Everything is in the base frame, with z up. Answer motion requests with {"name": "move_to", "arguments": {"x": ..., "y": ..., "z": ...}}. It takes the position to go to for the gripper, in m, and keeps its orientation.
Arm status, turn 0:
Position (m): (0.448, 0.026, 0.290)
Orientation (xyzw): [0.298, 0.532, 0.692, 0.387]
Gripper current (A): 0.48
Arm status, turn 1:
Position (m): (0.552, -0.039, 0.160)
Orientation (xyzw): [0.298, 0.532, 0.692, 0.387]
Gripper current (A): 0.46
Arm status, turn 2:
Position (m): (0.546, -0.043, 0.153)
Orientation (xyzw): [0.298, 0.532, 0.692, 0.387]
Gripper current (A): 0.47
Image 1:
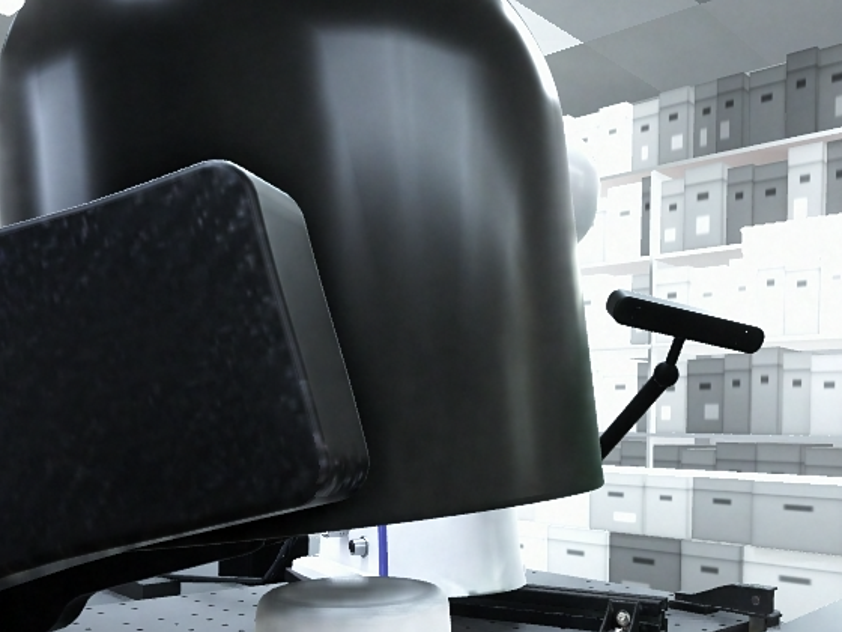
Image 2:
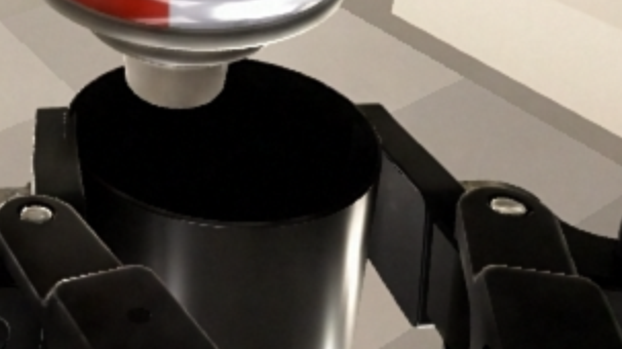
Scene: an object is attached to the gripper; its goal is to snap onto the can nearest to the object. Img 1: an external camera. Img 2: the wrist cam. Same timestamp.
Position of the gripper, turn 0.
(0.448, 0.026, 0.290)
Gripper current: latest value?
0.47 A
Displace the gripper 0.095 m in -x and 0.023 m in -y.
{"name": "move_to", "arguments": {"x": 0.451, "y": -0.066, "z": 0.153}}
